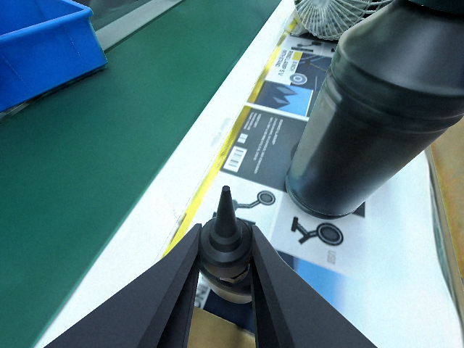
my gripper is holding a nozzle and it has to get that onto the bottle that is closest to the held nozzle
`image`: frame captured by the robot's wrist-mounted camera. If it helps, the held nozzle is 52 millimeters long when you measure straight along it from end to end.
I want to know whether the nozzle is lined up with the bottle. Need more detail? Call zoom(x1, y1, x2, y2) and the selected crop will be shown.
zoom(150, 150, 300, 300)
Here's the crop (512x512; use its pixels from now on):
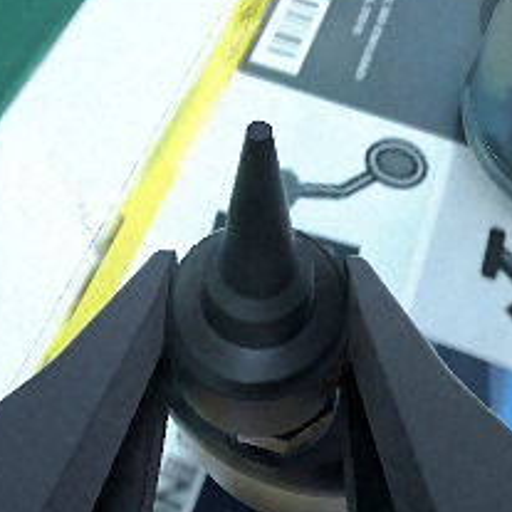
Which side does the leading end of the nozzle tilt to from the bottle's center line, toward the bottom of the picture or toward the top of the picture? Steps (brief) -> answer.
Leading end at (258, 346)
50 mm back along its center line: (259, 143)
If it were straight, that would be at (250, 205)
The difference has a component of 64.8 px toward the top of the picture
At about 9.21 px/mm, that's 64.8 / 9.21 = 7.0 mm
Its rear end leans asin(7.0 / 50) = 8° that way, so its leading end points toward the bottom of the picture
So: down
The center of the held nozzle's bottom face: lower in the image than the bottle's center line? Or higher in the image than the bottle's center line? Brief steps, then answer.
Leading end at (258, 346), bottle at (277, 367)
Gap along the axis ≈ 5.0 mm
Pushed straight on, it lands at (258, 354)
Its miss has a component of 12.6 px toward the top of the picture
Scale that way ≈ 6.66 px/mm
Offset = 12.6 / 6.66 = 1.9 mm
So: higher
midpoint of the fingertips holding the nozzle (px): (260, 284)
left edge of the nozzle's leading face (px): (171, 345)
